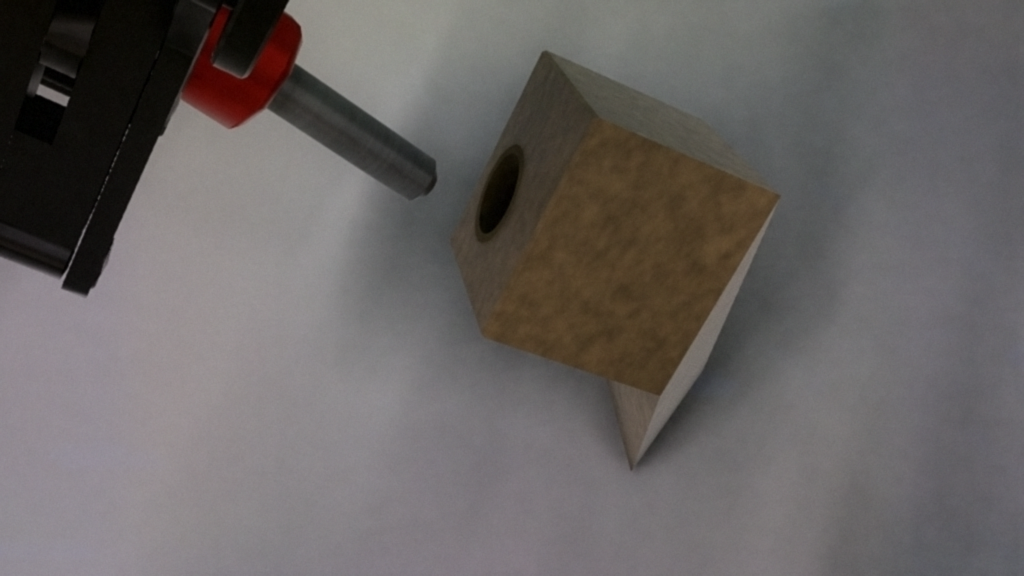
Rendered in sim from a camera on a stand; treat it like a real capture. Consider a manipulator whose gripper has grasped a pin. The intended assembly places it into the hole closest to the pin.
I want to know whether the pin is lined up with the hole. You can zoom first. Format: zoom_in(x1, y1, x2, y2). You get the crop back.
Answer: zoom_in(210, 20, 590, 400)
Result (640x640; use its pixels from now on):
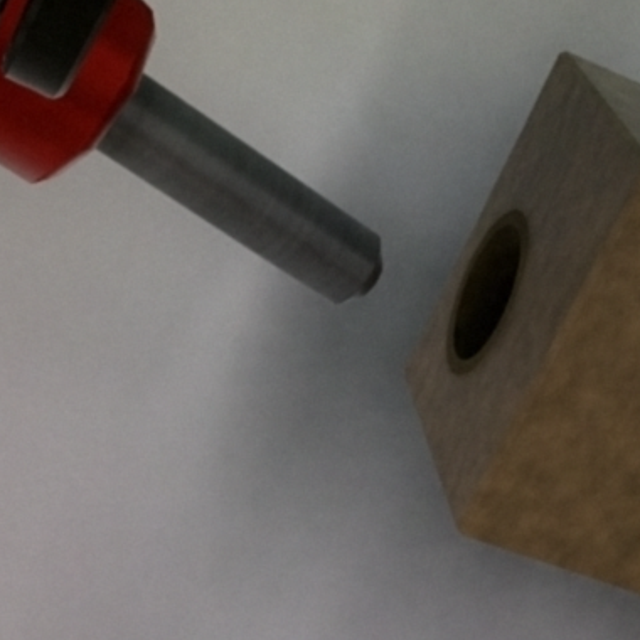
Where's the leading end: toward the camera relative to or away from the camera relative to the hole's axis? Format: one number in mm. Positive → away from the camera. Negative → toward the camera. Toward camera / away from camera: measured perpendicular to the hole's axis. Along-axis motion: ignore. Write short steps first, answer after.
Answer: Leading end at (368, 278), hole at (486, 292)
Gap along the axis ≈ 8.8 mm
Pushed straight in, it lands at (461, 313)
Its miss has a component of 15.6 px away from the camera
Scale that way ≈ 3.77 px/mm
Offset = 15.6 / 3.77 = 4.1 mm
Final answer: +4.1
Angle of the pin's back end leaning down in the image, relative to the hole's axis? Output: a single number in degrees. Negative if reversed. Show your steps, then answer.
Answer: Leading end at (368, 278)
20 mm back along its center line: (175, 148)
If it were straight, that would be at (142, 192)
The difference has a component of 52.7 px up in the image
At about 12.61 px/mm, that's 52.7 / 12.61 = 4.2 mm
Its back end leans asin(4.2 / 20) = 12° that way, so its leading end points down in the image
Final answer: -12
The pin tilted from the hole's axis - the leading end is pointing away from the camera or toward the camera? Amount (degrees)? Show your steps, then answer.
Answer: If it were straight, the pin would be seen about 75° from end-on
It's seen about 66° from end-on
Its back end leans 75 - 66 = 9° toward the camera, so its leading end points away from the camera
Final answer: Away, 9°
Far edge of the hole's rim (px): (465, 284)
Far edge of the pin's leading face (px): (353, 270)
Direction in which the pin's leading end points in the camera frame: [0.72, 0.46, 0.51]
